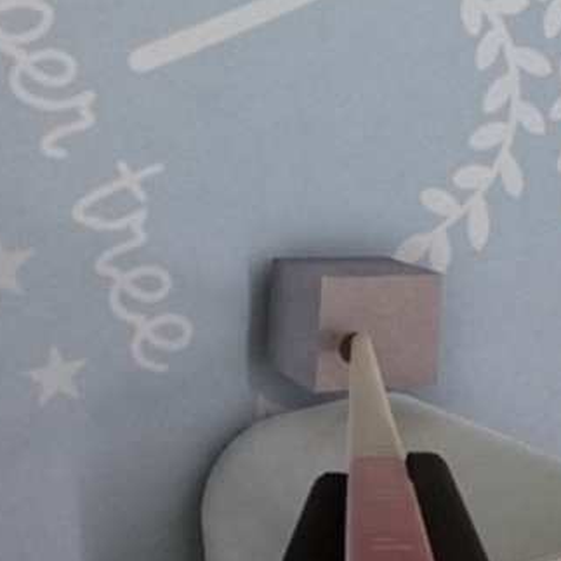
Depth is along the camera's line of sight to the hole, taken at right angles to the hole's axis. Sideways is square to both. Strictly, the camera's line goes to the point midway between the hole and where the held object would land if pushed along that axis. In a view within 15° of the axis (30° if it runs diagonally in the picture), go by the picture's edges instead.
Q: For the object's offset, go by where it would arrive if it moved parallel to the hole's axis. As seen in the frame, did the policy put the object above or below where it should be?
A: Above

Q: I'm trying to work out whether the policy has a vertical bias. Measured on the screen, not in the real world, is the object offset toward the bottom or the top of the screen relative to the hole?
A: Top

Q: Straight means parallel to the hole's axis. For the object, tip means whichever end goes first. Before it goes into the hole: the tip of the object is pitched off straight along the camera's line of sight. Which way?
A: Away from the lens

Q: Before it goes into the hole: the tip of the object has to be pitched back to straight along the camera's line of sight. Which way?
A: Toward the lens

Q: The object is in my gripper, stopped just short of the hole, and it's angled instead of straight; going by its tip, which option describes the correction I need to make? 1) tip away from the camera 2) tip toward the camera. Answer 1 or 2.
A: 2
